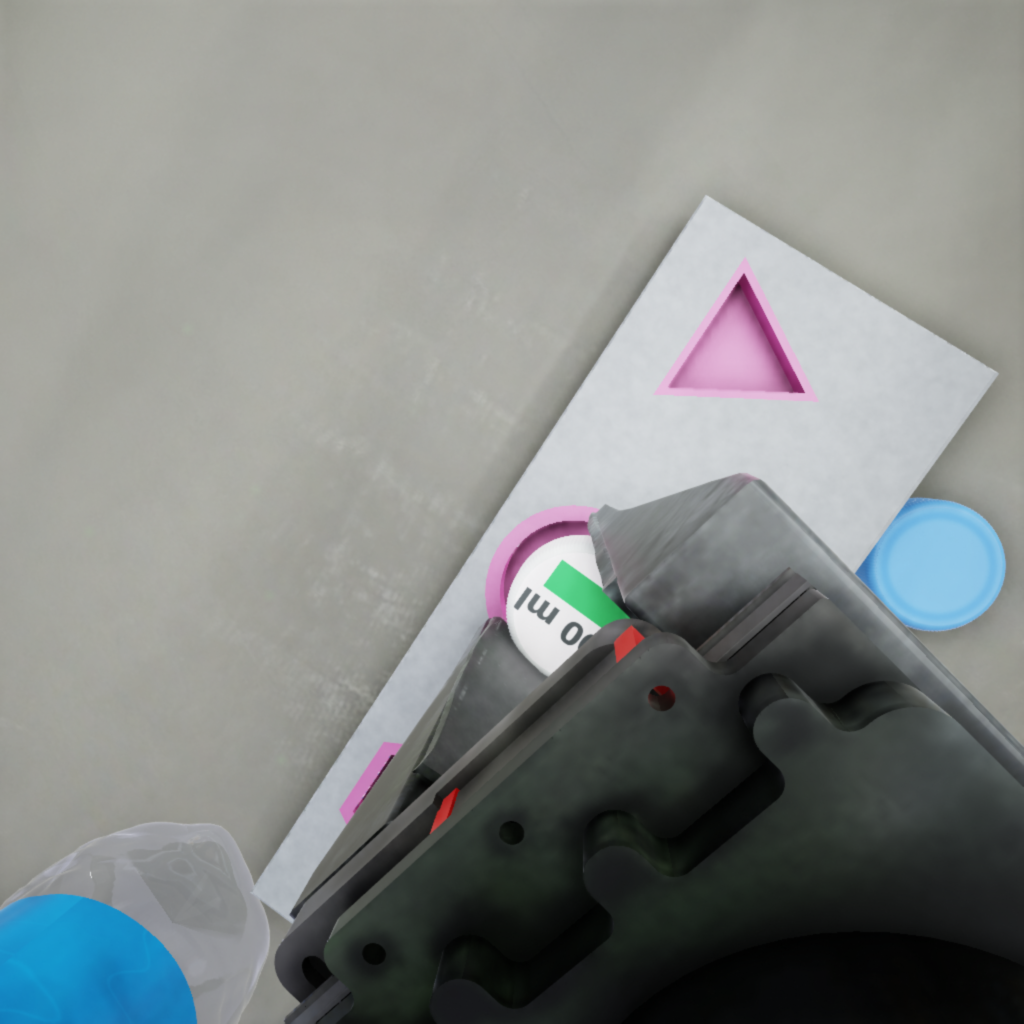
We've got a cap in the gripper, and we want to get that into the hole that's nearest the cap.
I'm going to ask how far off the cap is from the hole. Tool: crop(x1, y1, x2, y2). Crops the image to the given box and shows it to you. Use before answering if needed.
crop(440, 440, 710, 710)
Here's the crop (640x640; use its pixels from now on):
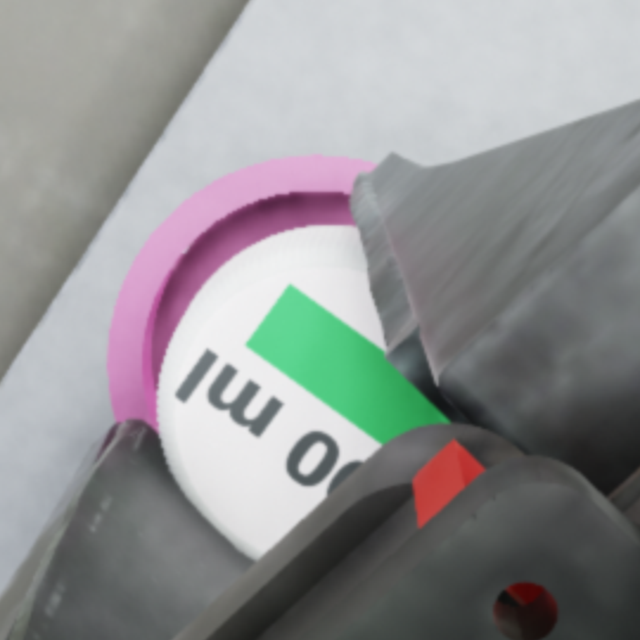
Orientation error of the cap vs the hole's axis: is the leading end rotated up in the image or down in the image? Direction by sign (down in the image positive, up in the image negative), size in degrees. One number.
-3
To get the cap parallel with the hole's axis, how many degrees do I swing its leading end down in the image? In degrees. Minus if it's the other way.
3
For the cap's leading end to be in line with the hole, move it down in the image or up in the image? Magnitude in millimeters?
0 mm
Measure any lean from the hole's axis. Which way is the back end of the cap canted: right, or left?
It's canted left.
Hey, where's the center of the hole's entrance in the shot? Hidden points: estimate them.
(316, 367)
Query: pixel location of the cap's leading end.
(333, 388)
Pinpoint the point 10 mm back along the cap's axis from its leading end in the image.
(327, 412)
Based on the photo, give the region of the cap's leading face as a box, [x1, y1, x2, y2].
[170, 225, 501, 548]
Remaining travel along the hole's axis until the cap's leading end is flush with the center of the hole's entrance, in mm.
Can't tell exactly from nearly end-on: probably 0 to 17 mm. A look from the side would settle it.
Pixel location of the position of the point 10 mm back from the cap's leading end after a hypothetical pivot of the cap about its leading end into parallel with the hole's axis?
(330, 406)
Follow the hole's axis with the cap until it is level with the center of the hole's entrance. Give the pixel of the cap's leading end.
(336, 370)
